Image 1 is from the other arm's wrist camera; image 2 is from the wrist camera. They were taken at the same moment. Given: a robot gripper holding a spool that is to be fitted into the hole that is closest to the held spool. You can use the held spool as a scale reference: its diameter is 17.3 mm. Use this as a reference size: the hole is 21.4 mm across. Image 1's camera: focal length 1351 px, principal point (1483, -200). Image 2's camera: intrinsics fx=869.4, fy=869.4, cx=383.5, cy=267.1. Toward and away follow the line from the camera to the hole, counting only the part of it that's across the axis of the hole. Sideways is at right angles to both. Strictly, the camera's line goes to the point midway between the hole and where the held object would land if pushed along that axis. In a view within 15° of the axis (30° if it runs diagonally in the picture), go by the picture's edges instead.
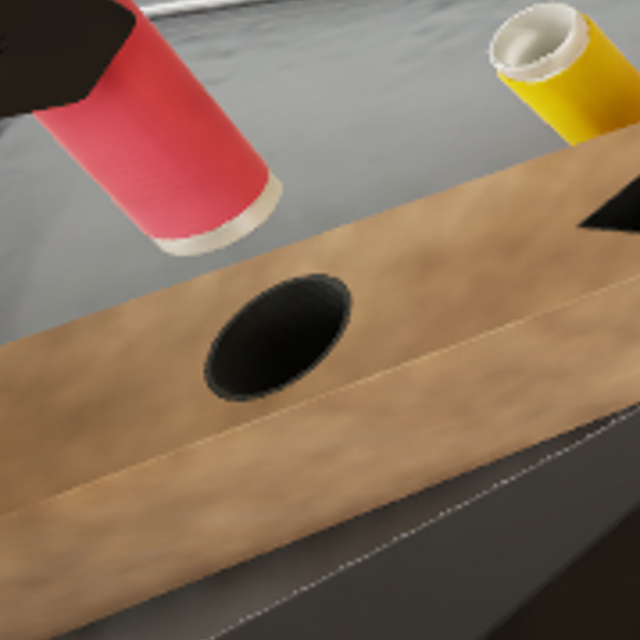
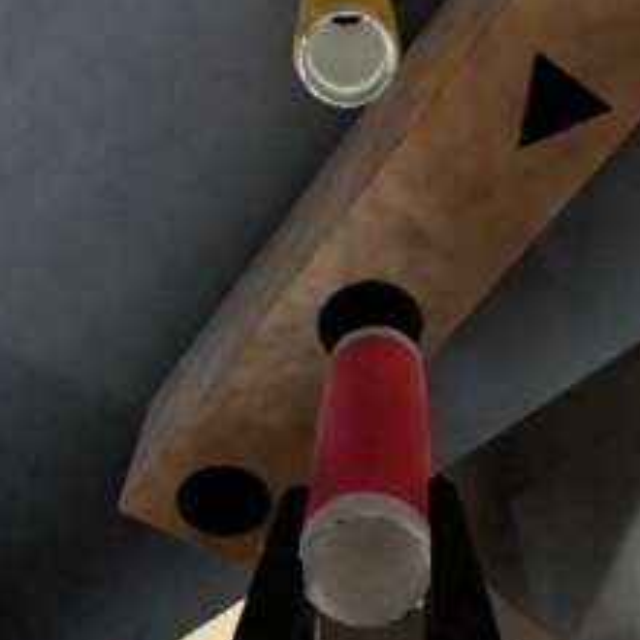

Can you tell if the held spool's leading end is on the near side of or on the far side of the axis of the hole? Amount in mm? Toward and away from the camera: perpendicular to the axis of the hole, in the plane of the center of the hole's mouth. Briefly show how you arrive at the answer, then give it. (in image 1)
Image 1: leading end at (222, 214), hole at (279, 335)
Image 2: leading end at (375, 367), hole at (370, 326)
Let g be the gap along the axis, d the offset away from image 1's camera, and s the offset downward in image 1
s ≈ -10.4 mm
In image 1 it looks 20.7 mm out along the axis: 0.71 g + 0.7 d + 0.01 s = 20.7
In image 2 it looks 0.6 mm across the axis (right is positive): -1.0 d + 0.05 s = 0.6
Solving: g = 30.4 mm, d = -1.1 mm
Final answer: Near side, 1.1 mm
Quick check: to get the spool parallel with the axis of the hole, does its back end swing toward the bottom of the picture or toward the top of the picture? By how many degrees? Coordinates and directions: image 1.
Down, 10°
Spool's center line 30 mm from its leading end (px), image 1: (120, 98)
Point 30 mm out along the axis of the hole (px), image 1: (159, 266)
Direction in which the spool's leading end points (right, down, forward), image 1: [-0.02, 0.80, 0.60]
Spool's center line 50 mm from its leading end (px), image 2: (368, 534)
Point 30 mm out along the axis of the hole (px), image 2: (375, 412)
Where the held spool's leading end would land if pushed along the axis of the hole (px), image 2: (370, 285)
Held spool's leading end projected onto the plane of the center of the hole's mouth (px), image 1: (335, 287)
